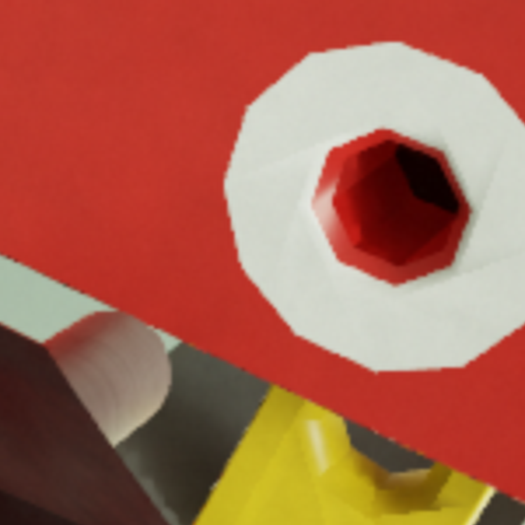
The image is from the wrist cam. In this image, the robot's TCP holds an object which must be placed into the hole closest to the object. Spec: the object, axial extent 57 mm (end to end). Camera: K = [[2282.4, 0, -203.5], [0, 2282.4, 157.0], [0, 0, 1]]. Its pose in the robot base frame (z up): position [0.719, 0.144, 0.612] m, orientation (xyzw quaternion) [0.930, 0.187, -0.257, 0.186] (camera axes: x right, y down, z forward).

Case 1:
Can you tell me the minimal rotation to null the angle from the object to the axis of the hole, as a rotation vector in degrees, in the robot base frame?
[8, -4, 0]
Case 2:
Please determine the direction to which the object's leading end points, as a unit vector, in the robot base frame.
[-0.06, -0.13, -0.99]
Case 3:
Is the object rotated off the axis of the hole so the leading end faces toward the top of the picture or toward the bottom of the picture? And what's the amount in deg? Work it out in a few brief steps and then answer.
Leading end at (145, 345)
10 mm back along its center line: (78, 393)
If it were straight, that would be at (58, 410)
The difference has a component of 20.9 px toward the top of the picture
At about 19.0 px/mm, that's 20.9 / 19.0 = 1.1 mm
Its rear end leans asin(1.1 / 10) = 6° that way, so its leading end points toward the bottom of the picture
Answer: 6° down
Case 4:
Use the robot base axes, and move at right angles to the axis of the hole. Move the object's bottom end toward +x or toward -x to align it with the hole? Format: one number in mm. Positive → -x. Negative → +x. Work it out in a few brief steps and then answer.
Move to the right ≈ 4.2 mm, along [0.95, 0.30, 0.00]
Move toward the bottom of the picture ≈ -1.3 mm, along [0.30, -0.95, 0.00]
x: 4.2 × 0.95 + -1.3 × 0.3 = 3.6 mm
Answer: -3.6
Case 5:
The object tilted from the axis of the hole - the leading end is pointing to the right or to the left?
left
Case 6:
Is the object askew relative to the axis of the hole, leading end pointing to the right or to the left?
left
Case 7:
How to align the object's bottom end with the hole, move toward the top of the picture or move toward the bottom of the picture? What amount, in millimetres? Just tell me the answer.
1.3 mm up
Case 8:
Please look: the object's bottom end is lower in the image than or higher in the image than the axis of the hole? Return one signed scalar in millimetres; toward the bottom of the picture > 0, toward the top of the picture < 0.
1.3
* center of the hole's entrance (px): (386, 210)
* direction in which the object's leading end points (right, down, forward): [0.46, -0.16, 0.87]
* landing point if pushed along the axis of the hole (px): (317, 218)
